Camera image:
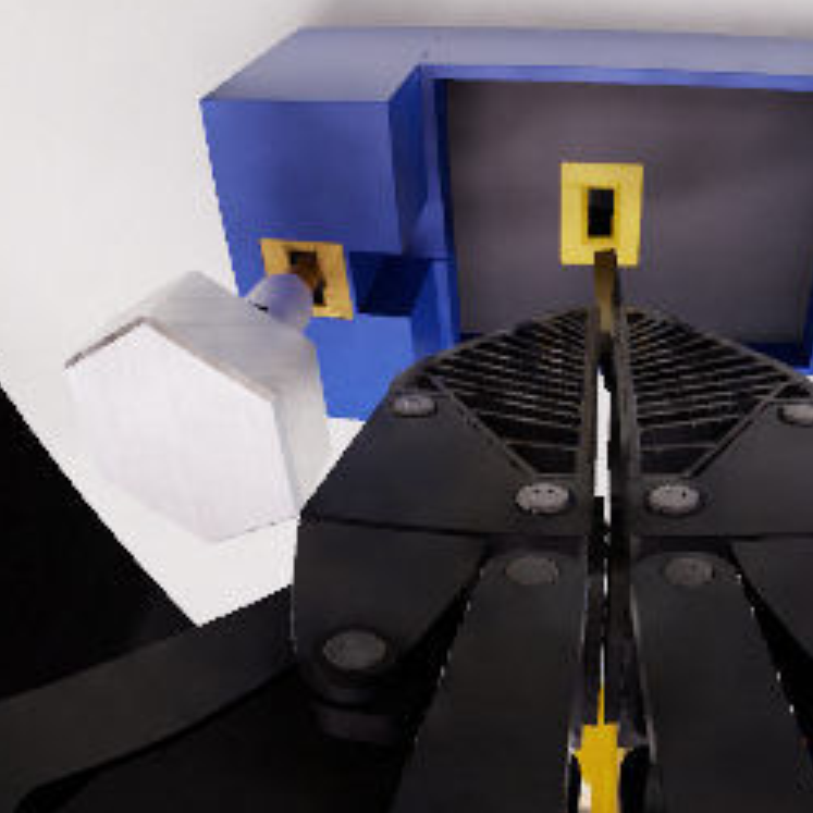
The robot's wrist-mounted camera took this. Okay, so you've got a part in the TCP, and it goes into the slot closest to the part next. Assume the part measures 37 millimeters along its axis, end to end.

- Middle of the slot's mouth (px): (600, 216)
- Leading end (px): (607, 275)
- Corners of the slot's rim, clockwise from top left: (584, 186), (619, 187), (616, 244), (582, 243)
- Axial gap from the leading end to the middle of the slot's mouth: 24.5 mm
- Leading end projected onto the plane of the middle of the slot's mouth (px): (609, 216)
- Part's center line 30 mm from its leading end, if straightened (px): (605, 372)
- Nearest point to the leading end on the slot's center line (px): (598, 274)
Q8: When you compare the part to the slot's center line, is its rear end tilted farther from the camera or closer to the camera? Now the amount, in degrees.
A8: Closer, 9°
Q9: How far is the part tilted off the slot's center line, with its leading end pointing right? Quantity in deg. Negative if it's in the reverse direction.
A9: 0
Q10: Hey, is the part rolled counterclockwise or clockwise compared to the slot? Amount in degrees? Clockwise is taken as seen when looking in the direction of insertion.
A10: Counterclockwise, 9°
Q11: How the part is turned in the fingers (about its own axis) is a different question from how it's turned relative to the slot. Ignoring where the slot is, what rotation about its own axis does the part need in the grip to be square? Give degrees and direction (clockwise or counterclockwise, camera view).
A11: 9° clockwise
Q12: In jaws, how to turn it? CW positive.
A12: +9°
